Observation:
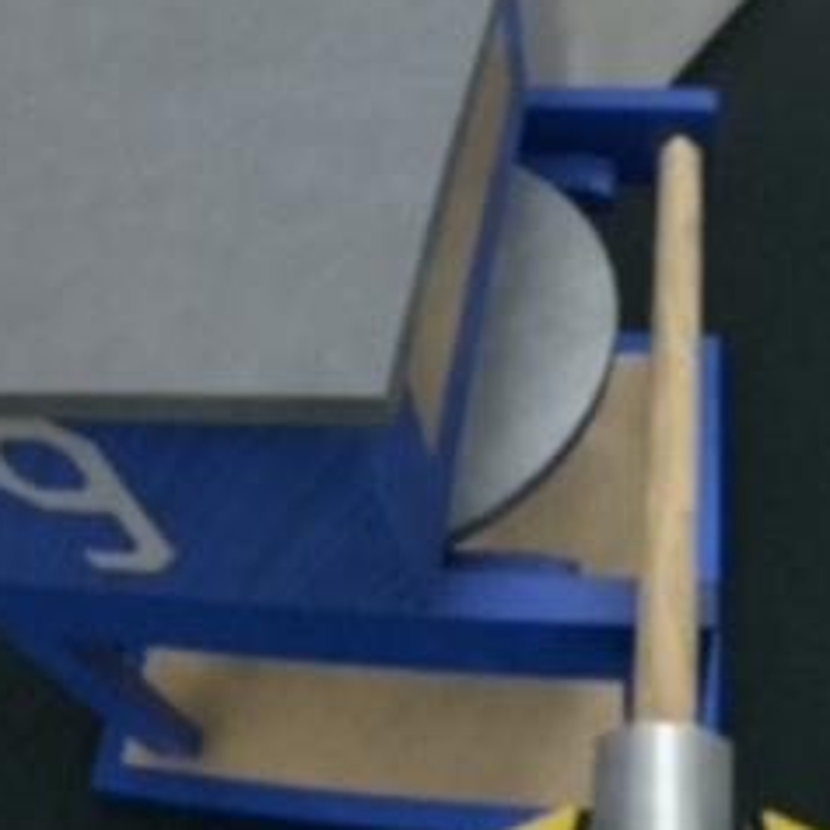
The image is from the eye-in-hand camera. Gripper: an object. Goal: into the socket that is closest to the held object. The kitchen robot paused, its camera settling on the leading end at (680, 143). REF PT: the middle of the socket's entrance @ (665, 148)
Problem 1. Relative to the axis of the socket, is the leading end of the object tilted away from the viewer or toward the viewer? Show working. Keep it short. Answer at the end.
Leading end at (680, 143)
50 mm back along its center line: (676, 289)
If it were straight, that would be at (675, 311)
The difference has a component of 21.3 px toward the viewer
At about 3.66 px/mm, that's 21.3 / 3.66 = 5.8 mm
Its rear end leans asin(5.8 / 50) = 7° that way, so its leading end points away from the viewer
=> away

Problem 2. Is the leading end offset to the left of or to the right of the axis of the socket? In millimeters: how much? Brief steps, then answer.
Leading end at (680, 143), socket at (665, 148)
Gap along the axis ≈ 3.4 mm
Pushed straight in, it lands at (680, 133)
Its miss has a component of 14.5 px to the right
Scale that way ≈ 4.51 px/mm
Offset = 14.5 / 4.51 = 3.2 mm
=> right, 3.2 mm

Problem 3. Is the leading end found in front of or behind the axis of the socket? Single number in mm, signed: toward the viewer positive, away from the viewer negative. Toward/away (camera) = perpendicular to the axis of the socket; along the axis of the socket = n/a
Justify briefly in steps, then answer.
Leading end at (680, 143), socket at (665, 148)
Gap along the axis ≈ 3.4 mm
Pushed straight in, it lands at (680, 133)
Its miss has a component of 15.2 px toward the viewer
Scale that way ≈ 3.46 px/mm
Offset = 15.2 / 3.46 = 4.4 mm
=> 4.4

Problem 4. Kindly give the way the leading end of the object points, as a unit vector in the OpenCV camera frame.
[0.03, -0.78, 0.63]

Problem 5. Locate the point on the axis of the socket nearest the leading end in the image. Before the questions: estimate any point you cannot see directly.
(665, 157)

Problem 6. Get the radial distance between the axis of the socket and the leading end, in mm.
5.4 mm
